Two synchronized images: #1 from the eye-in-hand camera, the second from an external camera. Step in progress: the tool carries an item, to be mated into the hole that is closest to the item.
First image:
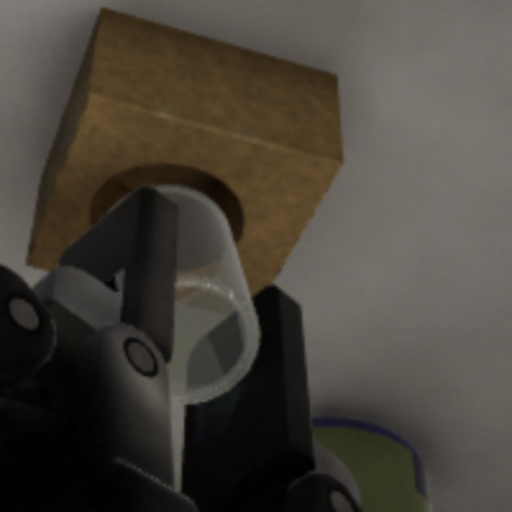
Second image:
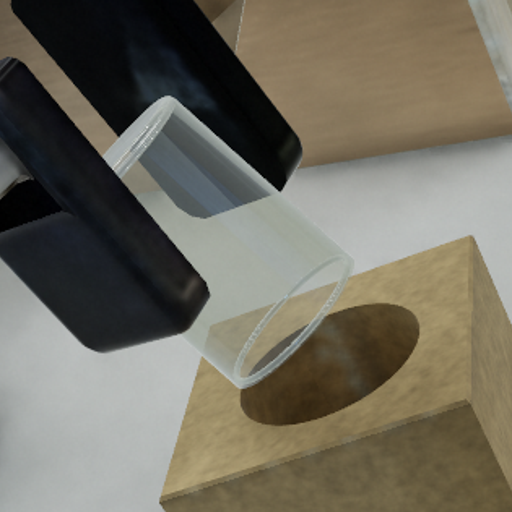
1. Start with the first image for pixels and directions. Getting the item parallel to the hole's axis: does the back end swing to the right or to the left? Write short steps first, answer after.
Leading end at [163, 247]
30 mm back along its center line: [184, 337]
If it were straight, that would be at [153, 388]
The difference has a component of 27.6 px to the right
At about 6.48 px/mm, that's 27.6 / 6.48 = 4.3 mm
Its back end leans asin(4.3 / 30) = 8° that way, so its leading end points to the left
Answer: Left
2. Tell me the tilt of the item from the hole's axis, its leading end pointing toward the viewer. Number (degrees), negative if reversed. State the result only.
-21
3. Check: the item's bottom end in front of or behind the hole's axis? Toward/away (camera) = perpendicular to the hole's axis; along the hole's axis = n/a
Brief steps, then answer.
The first image: leading end at [163, 247], hole at [166, 219]
The second image: leading end at [293, 321], hole at [328, 362]
Let g be the gap along the axis, d the offset away from the first image's camera, and s the offset to the right in the first image
s ≈ -0.2 mm
In the first image it looks 4.7 mm out along the axis: 0.72 g + 0.69 d = 4.7
In the second image it looks -1.6 mm across the axis (right is positive): 1.0 d + 0.08 s = -1.6
Solving: g = 8.0 mm, d = -1.6 mm
Answer: In front
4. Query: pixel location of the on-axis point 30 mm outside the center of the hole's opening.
[156, 353]
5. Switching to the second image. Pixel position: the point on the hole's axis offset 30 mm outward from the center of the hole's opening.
[230, 179]
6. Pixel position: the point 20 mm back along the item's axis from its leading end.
[182, 222]
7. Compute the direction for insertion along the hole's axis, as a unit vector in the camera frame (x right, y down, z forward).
[0.36, 0.72, 0.59]
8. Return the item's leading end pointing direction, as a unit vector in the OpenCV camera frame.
[0.69, 0.60, 0.42]
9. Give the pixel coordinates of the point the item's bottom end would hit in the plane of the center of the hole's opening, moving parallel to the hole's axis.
[318, 367]
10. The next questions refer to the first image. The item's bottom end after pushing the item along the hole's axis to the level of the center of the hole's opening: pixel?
[165, 213]
